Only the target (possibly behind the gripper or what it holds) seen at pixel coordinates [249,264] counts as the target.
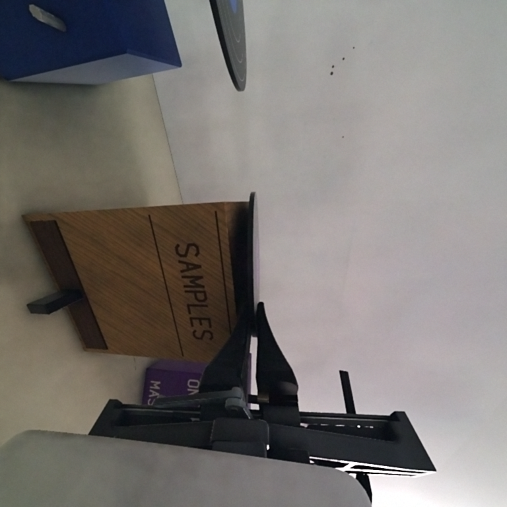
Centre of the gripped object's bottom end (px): (254, 262)
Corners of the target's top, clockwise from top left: (224, 200), (254, 201), (259, 288), (241, 366)
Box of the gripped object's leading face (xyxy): [247, 191, 257, 337]
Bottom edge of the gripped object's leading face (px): (254, 331)
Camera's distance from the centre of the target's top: 21.1 cm
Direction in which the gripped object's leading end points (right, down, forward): [-1.00, 0.01, 0.06]
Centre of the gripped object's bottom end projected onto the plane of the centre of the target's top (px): (245, 262)

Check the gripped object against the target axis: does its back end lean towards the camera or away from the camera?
Away

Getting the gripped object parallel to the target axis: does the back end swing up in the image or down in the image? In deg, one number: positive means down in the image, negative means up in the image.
0

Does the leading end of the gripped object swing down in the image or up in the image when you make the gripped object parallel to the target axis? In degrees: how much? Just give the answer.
0°

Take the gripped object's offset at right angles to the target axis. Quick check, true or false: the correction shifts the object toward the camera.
False
